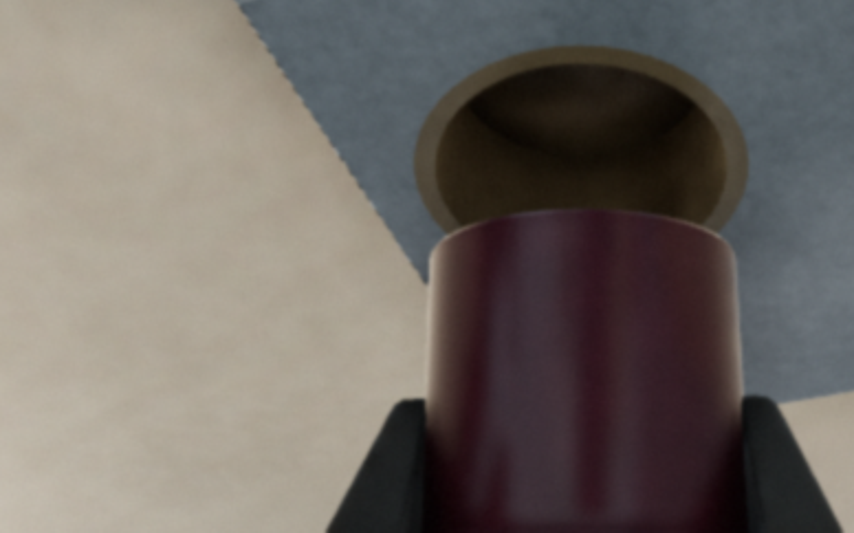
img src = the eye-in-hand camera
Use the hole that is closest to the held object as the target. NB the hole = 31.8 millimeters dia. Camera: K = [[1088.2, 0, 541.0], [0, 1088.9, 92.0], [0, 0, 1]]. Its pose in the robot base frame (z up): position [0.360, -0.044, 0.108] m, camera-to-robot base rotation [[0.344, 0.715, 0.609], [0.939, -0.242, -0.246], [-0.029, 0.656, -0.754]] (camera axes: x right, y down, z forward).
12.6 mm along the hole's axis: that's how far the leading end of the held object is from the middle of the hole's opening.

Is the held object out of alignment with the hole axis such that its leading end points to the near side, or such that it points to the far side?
Near side
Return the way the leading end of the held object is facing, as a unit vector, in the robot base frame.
[-0.36, 0.11, -0.93]
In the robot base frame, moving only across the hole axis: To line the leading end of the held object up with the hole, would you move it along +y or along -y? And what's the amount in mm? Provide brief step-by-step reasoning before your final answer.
Move right ≈ -0.2 mm, along [0.32, 0.95, 0.00]
Move to the far side ≈ 0.6 mm, along [0.95, -0.32, 0.00]
y: -0.2 × 0.95 + 0.6 × -0.32 = -0.4 mm
Answer: -y, 0.4 mm
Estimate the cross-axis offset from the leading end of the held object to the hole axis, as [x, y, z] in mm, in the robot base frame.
[0.5, -0.4, 0.0]
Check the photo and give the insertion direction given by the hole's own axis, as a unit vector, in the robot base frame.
[0.00, 0.00, -1.00]
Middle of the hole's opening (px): [580, 175]
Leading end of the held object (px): [581, 261]
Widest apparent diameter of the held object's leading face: 306 px
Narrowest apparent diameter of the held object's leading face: 96 px
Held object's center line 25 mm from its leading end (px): [584, 528]
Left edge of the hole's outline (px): [435, 175]
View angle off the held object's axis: 72°
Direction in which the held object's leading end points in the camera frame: [0.01, -0.89, 0.45]
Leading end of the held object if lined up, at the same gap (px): [580, 265]
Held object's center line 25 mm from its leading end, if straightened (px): [581, 494]
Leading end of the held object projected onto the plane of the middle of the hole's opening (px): [582, 172]
